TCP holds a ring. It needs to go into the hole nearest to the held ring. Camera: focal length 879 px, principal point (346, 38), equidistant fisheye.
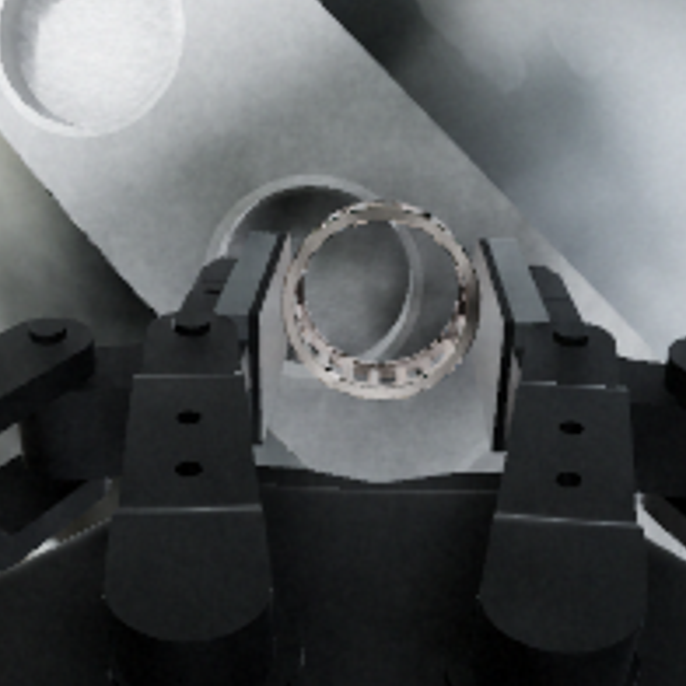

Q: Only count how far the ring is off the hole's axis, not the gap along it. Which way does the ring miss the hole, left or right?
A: right

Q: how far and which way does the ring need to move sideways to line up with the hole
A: 13.2 mm left

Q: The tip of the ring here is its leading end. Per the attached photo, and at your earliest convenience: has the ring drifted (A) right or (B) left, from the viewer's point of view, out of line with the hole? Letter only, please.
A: A
